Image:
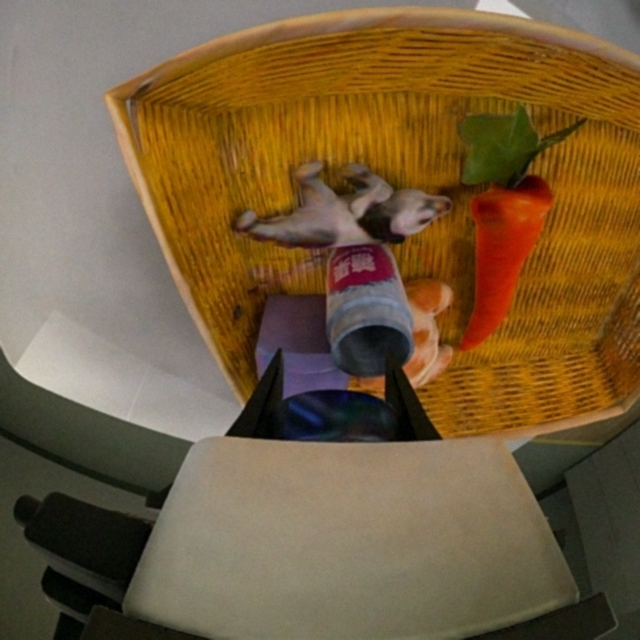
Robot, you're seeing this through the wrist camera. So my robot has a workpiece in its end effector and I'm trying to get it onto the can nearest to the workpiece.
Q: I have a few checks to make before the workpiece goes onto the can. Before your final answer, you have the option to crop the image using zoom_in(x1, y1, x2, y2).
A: zoom_in(190, 220, 500, 530)
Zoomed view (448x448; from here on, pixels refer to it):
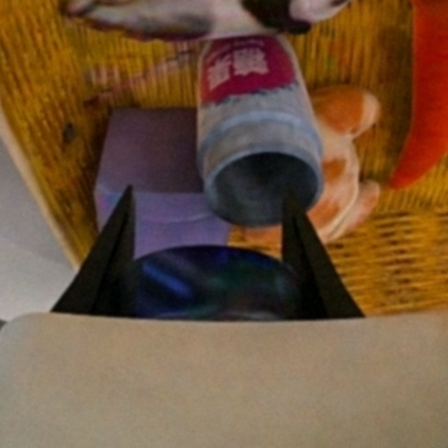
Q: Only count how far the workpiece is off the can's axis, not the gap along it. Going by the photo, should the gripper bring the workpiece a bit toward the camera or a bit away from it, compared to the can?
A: A bit away from the camera, 4.8 mm.
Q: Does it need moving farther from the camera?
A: Yes.
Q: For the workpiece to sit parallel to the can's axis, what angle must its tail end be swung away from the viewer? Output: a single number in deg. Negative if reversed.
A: -4
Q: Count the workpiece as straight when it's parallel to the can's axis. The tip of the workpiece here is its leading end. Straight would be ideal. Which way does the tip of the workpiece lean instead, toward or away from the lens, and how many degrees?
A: Toward the lens, 4°
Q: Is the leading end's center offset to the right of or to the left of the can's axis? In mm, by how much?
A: left, 18.4 mm
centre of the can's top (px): [264, 191]
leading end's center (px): [208, 290]
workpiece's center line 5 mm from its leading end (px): [207, 307]
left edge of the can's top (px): [203, 195]
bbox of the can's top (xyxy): [203, 147, 324, 228]
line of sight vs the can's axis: 49°
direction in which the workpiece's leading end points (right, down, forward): [0.04, -0.73, 0.68]
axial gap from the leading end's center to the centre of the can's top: 38.6 mm
